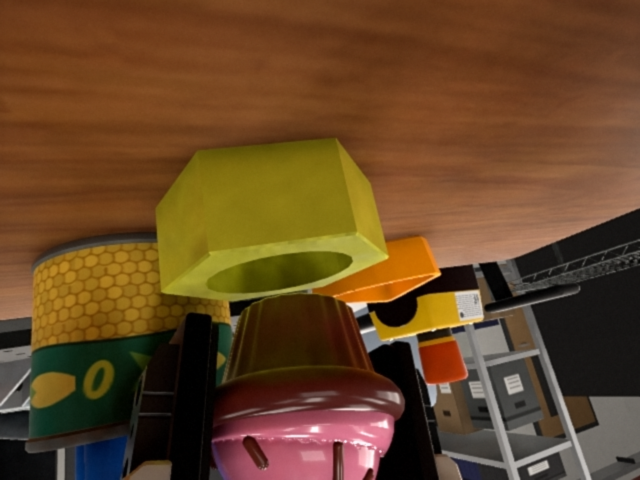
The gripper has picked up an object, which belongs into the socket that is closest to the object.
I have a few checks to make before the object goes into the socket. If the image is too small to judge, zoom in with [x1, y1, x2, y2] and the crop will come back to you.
[110, 140, 450, 480]
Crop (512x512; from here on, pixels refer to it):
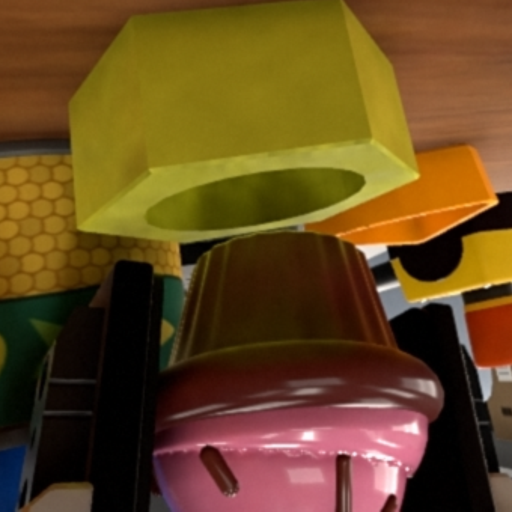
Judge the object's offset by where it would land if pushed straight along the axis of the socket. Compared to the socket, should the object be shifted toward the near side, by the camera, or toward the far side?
Toward the near side, 8.9 mm.
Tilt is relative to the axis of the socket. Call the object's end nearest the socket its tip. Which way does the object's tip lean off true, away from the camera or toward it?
Away
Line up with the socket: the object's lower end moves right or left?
Left
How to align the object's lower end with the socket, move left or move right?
Left
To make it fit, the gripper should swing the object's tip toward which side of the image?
Left
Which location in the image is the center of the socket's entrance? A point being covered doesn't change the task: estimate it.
(257, 203)
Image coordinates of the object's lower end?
(281, 266)
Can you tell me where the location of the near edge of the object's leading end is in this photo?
(278, 227)
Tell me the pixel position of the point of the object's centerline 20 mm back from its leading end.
(286, 374)
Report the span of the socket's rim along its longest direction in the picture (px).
224
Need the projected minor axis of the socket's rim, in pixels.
52
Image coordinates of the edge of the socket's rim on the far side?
(262, 224)
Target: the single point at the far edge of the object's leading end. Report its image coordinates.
(282, 296)
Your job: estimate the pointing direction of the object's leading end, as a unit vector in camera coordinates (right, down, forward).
[-0.08, -0.83, 0.55]
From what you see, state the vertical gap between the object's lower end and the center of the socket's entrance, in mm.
10.9
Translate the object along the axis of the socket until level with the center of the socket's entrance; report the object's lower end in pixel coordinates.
(271, 211)
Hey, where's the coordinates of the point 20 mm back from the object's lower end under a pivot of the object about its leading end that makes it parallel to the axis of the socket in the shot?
(299, 375)
